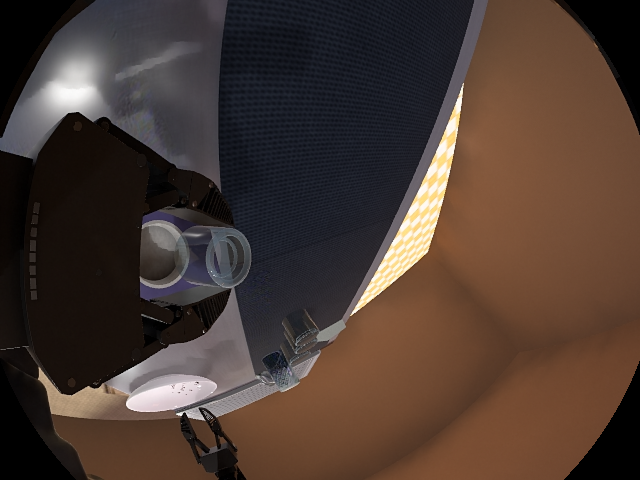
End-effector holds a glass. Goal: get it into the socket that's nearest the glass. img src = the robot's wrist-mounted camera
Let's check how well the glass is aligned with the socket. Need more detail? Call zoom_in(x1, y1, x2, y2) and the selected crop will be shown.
zoom_in(90, 170, 280, 360)
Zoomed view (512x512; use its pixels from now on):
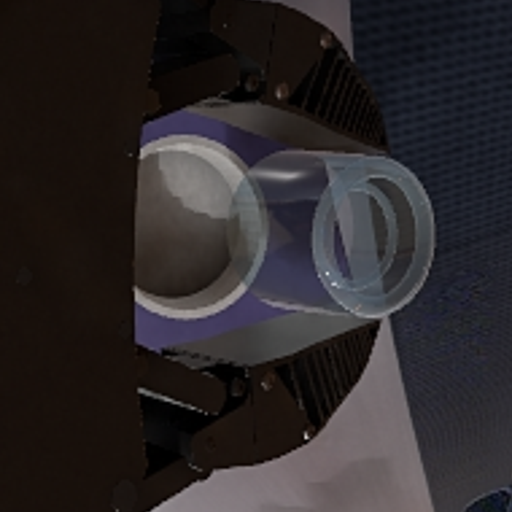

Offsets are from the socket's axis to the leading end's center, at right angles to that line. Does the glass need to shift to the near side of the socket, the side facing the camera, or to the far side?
near

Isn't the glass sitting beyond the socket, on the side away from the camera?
Yes

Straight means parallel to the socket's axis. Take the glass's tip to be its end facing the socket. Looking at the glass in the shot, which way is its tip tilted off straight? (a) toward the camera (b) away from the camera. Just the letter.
a

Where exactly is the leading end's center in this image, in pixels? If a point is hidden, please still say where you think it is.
(294, 229)

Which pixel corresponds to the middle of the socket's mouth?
(186, 227)

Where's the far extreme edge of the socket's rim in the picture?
(260, 238)

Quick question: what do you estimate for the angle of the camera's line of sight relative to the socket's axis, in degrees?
11

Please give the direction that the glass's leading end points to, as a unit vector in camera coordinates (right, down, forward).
[-0.89, -0.01, 0.45]

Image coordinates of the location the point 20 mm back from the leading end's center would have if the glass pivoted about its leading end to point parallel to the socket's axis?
(318, 232)

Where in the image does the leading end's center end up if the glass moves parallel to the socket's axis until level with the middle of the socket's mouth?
(283, 228)

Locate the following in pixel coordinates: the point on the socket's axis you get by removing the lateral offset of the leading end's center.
(193, 228)
